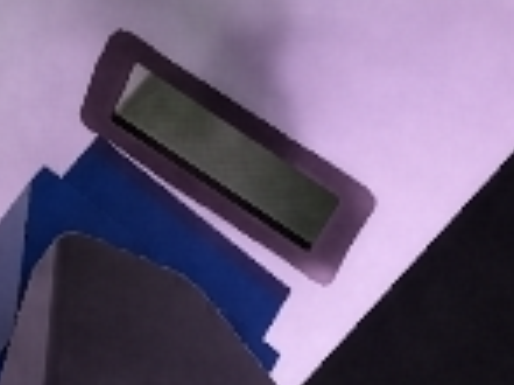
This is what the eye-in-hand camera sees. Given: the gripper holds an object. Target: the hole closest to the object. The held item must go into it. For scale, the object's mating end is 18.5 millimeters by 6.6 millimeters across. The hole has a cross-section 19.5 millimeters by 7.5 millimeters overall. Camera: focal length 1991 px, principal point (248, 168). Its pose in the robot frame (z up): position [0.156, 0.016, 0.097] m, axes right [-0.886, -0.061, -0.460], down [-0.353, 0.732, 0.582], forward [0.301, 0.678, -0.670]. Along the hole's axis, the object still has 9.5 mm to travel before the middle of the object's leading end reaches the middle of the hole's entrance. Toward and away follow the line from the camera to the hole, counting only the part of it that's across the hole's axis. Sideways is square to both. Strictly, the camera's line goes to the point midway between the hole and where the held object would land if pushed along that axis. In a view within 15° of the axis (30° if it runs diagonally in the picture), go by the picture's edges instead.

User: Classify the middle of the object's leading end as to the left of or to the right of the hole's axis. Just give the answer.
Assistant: right
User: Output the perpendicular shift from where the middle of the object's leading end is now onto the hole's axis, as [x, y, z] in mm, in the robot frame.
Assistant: [0.8, -0.6, 0.0]
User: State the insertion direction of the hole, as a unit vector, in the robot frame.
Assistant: [0.00, 0.00, -1.00]
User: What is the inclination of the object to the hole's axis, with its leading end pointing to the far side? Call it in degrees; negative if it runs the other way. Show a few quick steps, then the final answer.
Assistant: Leading end at (172, 240)
10 mm back along its center line: (125, 304)
If it were straight, that would be at (104, 324)
The difference has a component of 23.9 px to the near side
At about 8.35 px/mm, that's 23.9 / 8.35 = 2.9 mm
Its tail end leans asin(2.9 / 10) = 17° that way, so its leading end points to the far side
Answer: 17
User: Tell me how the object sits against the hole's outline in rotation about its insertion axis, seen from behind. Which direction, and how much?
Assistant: Clockwise, 9 degrees
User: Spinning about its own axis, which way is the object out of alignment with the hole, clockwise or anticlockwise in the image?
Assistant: It's out clockwise.
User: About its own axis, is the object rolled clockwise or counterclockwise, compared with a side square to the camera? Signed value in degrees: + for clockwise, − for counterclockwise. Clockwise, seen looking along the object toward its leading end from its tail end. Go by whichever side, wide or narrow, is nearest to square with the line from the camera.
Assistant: 3
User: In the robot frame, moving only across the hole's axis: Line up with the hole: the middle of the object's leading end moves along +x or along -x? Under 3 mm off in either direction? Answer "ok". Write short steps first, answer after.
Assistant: Move right ≈ -1.0 mm, along [-0.91, 0.42, 0.00]
Move to the far side ≈ -0.2 mm, along [0.42, 0.91, 0.00]
x: -1.0 × -0.91 + -0.2 × 0.42 = 0.8 mm
Answer: ok
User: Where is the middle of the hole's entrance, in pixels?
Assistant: (222, 158)
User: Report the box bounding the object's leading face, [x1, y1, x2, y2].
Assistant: [54, 134, 292, 343]
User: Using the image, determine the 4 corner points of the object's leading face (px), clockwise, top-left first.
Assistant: (98, 134), (292, 290), (243, 343), (54, 191)
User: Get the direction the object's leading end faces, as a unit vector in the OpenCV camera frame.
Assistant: [0.30, -0.43, 0.85]
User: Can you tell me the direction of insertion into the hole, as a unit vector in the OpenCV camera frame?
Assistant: [0.46, -0.58, 0.67]
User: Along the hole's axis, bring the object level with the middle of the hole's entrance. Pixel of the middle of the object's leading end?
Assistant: (230, 167)
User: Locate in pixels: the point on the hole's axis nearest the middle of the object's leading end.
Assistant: (163, 231)
